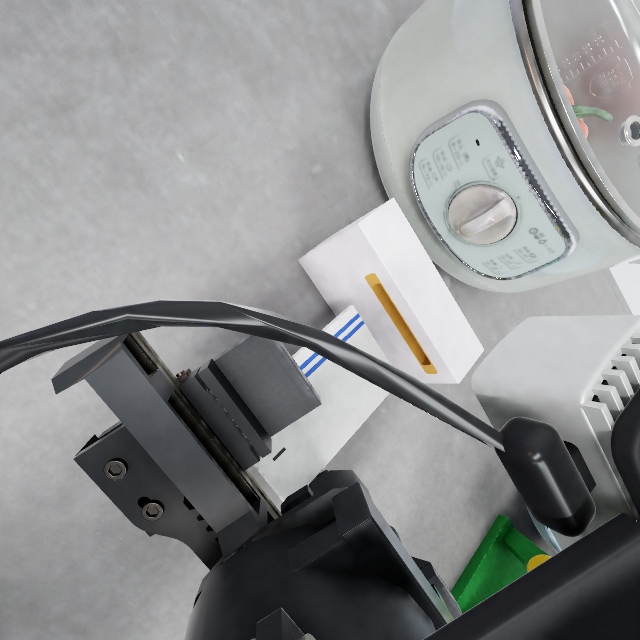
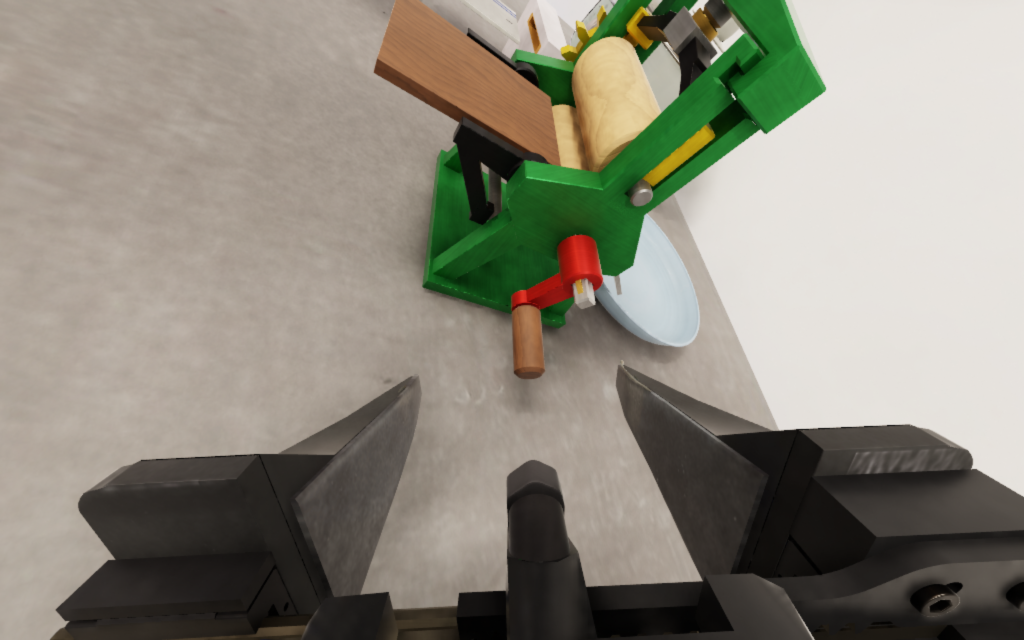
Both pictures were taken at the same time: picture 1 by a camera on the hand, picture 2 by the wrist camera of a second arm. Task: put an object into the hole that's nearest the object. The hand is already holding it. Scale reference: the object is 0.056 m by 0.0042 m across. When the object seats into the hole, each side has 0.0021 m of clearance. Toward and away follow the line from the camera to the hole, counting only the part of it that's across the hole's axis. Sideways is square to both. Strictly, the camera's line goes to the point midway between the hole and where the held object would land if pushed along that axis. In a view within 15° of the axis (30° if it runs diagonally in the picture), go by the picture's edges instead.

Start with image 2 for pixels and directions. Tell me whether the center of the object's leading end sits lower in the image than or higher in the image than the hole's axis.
Lower

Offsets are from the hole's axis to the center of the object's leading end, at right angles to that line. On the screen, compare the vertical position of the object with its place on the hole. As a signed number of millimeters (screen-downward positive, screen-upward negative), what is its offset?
+6.3 mm

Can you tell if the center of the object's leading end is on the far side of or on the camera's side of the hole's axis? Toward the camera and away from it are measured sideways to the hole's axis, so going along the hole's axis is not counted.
Far side

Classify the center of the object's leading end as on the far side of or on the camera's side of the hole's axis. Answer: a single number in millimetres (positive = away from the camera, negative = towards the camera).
2.7
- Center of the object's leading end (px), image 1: (376, 343)
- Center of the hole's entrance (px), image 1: (401, 325)
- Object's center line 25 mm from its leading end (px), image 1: (349, 370)
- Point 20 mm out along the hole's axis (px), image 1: (382, 345)
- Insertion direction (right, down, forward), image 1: [0.66, -0.57, 0.48]
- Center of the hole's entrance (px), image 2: (533, 33)
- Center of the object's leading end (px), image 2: (517, 28)
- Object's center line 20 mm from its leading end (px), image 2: (501, 16)
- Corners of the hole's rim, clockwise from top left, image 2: (532, 15), (539, 44), (535, 51), (528, 23)
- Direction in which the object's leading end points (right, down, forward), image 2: [0.83, 0.16, 0.54]
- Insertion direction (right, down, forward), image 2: [0.82, 0.17, 0.55]
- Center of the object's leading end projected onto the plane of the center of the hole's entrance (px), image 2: (530, 39)
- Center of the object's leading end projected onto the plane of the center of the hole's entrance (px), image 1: (393, 325)

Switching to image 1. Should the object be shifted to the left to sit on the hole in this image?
No
